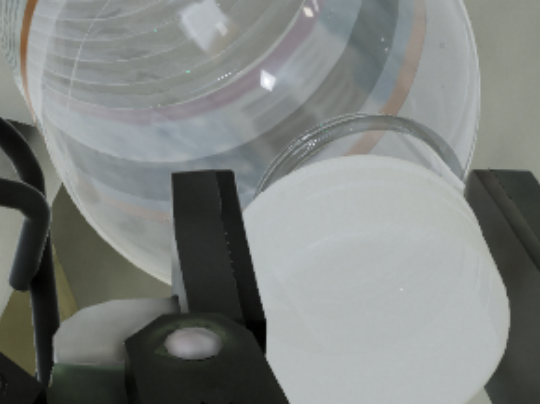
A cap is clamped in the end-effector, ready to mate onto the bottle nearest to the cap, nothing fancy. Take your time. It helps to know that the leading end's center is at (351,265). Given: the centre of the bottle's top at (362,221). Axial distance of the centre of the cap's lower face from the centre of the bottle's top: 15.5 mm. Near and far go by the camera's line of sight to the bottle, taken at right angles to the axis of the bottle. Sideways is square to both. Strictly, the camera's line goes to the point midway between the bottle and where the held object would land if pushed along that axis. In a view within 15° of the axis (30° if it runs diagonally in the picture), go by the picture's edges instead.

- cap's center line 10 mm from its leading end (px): (371,325)
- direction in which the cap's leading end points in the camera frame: [-0.02, -0.41, 0.91]
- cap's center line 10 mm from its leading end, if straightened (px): (390,321)
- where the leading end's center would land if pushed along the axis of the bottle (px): (297,191)
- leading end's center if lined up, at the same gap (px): (420,296)

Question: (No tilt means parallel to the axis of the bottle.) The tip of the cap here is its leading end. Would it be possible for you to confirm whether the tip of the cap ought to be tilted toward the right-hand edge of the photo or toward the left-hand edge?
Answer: It ought to be tilted toward the left-hand edge.

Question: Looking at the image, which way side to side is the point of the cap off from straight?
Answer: Right

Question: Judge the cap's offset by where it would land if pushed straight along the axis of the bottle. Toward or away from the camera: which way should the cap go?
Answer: Away from the camera
